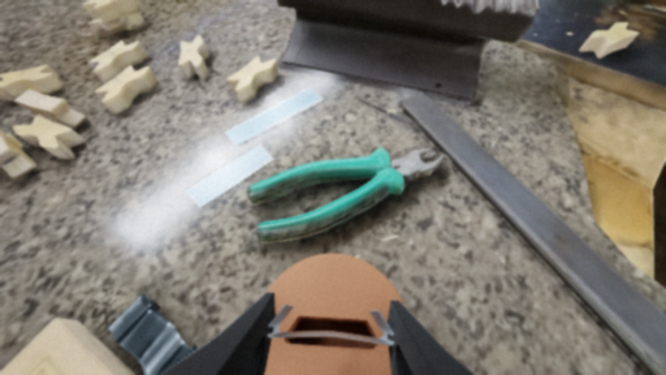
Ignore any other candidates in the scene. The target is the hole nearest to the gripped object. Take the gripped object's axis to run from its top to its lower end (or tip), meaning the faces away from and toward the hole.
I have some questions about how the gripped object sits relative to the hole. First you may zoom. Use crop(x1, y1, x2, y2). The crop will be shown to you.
crop(240, 185, 430, 375)
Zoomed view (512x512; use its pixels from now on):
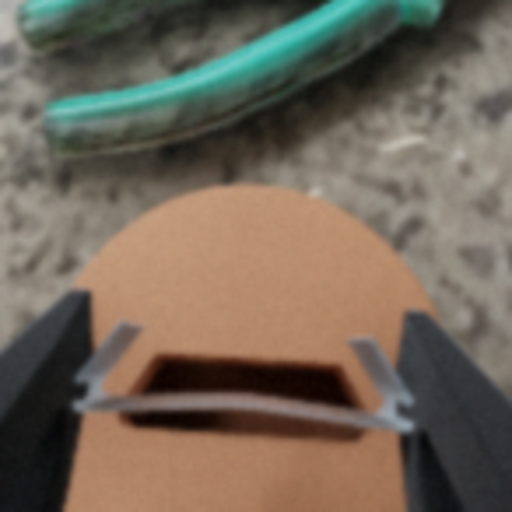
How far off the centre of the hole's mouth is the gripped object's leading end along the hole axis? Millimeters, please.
Can't tell exactly when looking along the axis: roughly 14 to 31 mm. A side view would settle it.
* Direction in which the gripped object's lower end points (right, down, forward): [-0.01, 0.43, 0.90]
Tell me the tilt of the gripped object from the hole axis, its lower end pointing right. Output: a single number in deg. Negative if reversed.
-1
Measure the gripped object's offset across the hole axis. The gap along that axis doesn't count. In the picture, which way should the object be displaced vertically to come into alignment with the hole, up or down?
Down
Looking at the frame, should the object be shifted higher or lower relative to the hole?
Lower
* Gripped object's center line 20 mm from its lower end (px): [243, 373]
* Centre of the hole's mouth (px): [246, 395]
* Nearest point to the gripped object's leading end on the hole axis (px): [243, 387]
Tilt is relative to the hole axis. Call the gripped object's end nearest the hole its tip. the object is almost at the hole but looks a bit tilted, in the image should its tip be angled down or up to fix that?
its tip should be angled down.
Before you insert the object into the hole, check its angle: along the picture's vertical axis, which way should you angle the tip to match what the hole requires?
Down
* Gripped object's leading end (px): [243, 369]
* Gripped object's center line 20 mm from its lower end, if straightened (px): [240, 357]
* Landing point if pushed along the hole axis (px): [246, 380]
